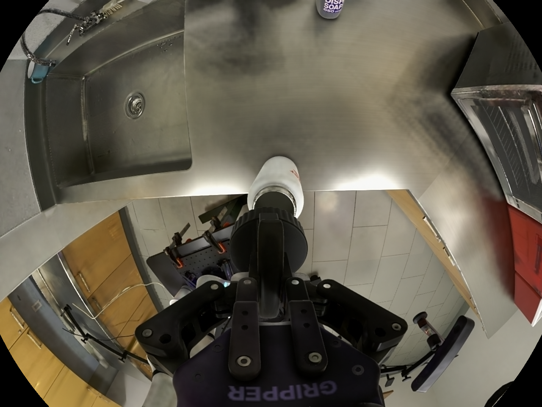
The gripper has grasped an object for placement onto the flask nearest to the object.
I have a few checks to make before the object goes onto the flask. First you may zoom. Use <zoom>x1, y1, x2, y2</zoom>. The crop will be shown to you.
<zoom>190, 140, 380, 330</zoom>
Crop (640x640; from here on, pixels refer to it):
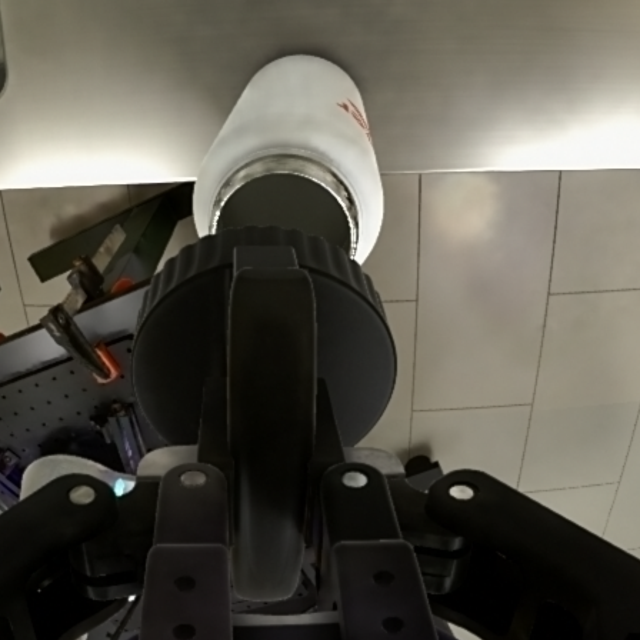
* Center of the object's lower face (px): (261, 335)
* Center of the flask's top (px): (282, 238)
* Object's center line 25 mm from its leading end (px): (262, 388)
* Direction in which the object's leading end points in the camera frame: [-0.02, -0.38, 0.93]
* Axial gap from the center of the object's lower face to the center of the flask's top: 102.1 mm
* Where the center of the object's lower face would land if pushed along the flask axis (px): (283, 207)
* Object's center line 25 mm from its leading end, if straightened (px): (252, 387)
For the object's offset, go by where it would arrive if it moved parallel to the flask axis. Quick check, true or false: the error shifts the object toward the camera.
True
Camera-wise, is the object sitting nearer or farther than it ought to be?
nearer
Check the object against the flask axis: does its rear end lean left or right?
Right
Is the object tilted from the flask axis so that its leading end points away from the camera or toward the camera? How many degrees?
0 deg
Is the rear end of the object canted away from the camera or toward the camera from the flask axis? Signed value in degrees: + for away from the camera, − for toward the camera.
0
